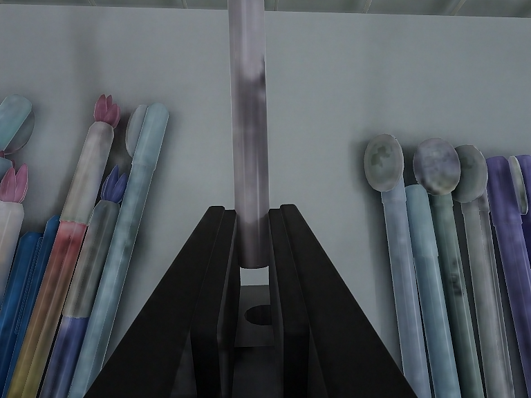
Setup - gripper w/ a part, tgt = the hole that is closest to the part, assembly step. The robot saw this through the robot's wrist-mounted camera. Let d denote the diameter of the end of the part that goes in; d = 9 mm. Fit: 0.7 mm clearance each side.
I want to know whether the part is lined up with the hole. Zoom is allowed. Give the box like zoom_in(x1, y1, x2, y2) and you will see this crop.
zoom_in(120, 140, 340, 360)
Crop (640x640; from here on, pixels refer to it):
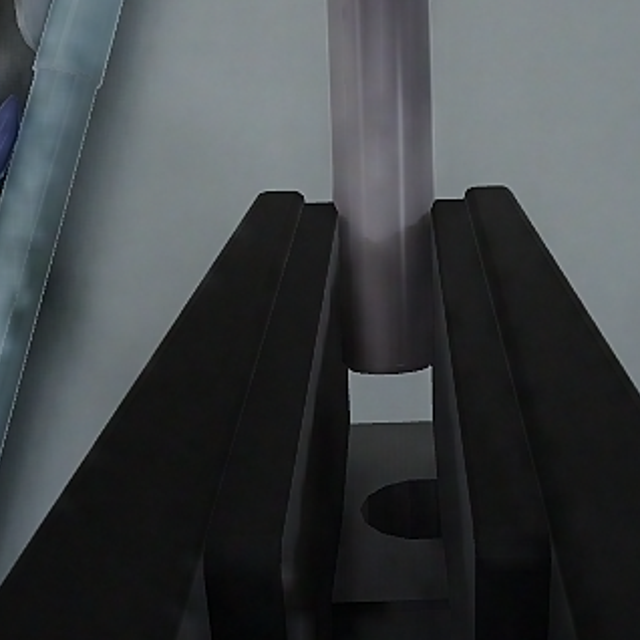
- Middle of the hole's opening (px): [423, 506]
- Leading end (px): [389, 365]
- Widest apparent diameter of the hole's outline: 127 px
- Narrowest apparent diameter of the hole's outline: 59 px
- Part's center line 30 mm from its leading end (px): [378, 18]
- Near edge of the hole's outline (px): [425, 539]
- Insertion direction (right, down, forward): [0.03, 1.00, 0.07]
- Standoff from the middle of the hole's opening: 10.3 mm
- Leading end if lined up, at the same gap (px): [420, 382]
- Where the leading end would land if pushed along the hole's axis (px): [392, 482]

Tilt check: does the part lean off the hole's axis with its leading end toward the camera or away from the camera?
Toward

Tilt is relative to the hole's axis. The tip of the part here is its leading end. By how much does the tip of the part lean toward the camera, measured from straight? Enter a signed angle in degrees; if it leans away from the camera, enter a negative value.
5.9°

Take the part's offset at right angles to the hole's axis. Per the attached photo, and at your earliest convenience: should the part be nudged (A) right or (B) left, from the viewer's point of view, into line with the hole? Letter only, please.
A

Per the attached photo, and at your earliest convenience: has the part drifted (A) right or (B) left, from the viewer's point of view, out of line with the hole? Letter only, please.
B

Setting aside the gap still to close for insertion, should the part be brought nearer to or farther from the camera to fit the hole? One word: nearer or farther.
nearer

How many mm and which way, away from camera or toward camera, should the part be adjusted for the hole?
4.7 mm toward the camera.
